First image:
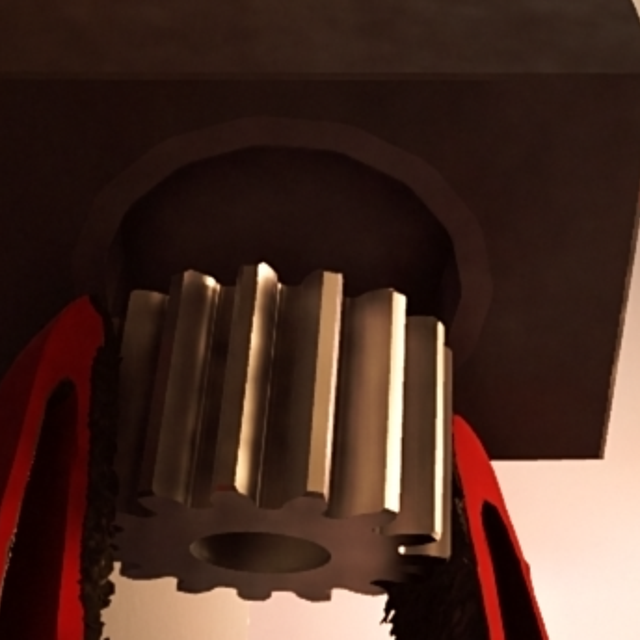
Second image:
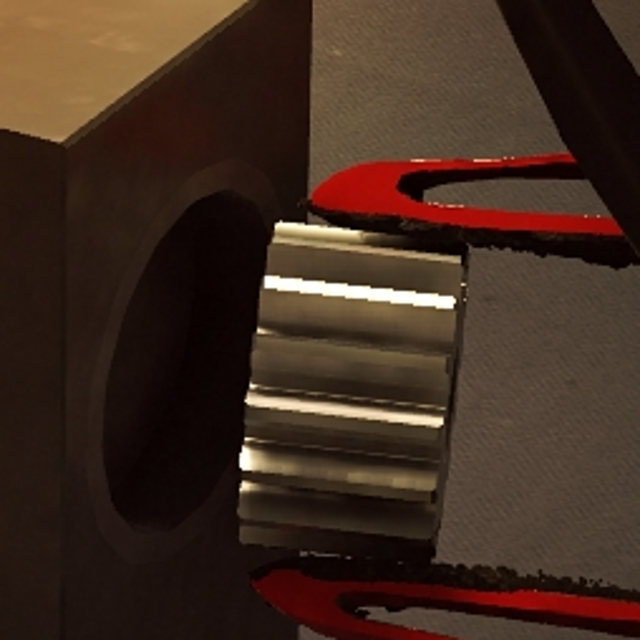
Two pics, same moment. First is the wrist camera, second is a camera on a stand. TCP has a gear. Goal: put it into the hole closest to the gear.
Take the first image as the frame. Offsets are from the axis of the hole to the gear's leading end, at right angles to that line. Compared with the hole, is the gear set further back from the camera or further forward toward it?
Further forward
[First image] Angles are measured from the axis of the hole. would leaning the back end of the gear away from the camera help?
no
